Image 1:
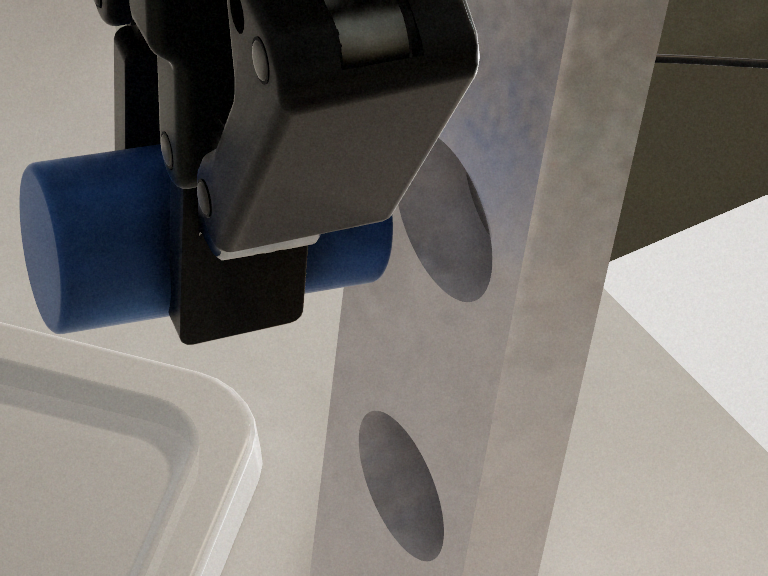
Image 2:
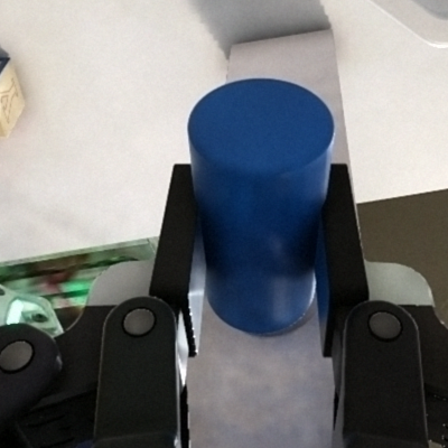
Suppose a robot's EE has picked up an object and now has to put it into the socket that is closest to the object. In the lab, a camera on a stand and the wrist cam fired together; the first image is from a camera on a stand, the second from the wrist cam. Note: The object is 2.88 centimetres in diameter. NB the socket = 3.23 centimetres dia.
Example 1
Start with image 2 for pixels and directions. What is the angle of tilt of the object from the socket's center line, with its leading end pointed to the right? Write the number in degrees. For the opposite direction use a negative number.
-10
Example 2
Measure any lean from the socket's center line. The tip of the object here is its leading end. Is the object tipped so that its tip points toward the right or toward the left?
Its tip points toward the left.
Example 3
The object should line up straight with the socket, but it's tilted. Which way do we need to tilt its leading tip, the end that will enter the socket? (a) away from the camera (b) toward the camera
b
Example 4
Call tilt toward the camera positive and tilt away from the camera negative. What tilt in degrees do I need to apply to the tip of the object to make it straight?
+6°
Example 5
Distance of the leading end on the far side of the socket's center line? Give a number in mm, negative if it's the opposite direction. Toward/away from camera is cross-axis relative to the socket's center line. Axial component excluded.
-11.3
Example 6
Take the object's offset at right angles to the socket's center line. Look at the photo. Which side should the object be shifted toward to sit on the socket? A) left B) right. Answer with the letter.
B
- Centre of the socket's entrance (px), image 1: [442, 216]
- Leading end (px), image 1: [364, 199]
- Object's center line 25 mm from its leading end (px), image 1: [227, 220]
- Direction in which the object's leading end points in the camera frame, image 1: [0.93, -0.16, 0.33]
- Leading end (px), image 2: [259, 286]
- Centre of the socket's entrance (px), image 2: [271, 288]
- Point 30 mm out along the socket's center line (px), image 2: [251, 221]
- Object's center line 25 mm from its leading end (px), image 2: [260, 226]
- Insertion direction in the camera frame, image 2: [0.20, 0.74, 0.64]
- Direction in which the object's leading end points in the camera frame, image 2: [0.01, 0.72, 0.69]
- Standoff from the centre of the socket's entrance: 17.4 mm
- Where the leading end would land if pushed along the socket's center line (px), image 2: [271, 322]
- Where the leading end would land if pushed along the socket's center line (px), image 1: [449, 169]
